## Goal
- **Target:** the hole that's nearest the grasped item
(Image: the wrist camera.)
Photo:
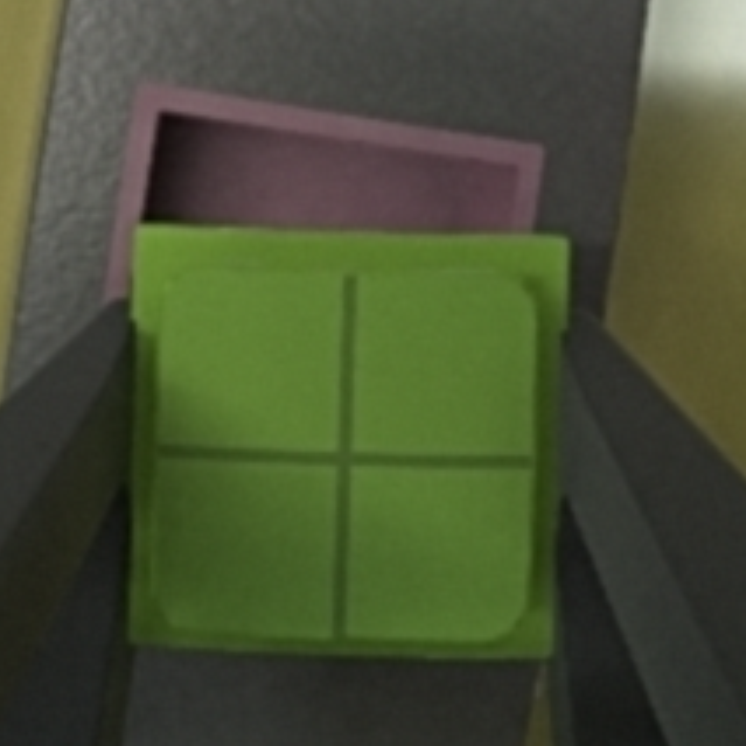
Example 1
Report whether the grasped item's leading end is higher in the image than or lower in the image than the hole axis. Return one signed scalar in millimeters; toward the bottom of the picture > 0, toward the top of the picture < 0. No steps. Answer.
6.3
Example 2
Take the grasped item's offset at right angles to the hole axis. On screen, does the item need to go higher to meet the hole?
Yes
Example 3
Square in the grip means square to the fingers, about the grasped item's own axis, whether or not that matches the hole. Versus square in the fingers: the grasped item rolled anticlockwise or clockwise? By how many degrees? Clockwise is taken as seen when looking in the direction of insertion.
0°
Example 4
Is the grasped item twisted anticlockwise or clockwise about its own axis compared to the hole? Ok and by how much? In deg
7° anticlockwise
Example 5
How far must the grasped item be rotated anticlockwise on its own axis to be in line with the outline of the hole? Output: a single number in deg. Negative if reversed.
-7
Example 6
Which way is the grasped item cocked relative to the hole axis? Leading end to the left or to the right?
Right
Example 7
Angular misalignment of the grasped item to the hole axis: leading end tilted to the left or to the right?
Right
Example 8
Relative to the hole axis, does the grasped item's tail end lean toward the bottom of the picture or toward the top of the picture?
Up
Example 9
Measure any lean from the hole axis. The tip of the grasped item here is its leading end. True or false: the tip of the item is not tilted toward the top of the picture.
True
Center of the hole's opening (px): (315, 324)
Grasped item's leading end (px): (348, 415)
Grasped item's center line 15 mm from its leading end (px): (345, 440)
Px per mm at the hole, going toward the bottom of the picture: 10.6
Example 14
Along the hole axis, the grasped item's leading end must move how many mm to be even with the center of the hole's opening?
Hard to tell from nearly end-on: probably 1 to 16 mm. A side view would settle it.
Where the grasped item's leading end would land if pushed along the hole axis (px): (319, 390)
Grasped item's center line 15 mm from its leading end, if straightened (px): (394, 455)
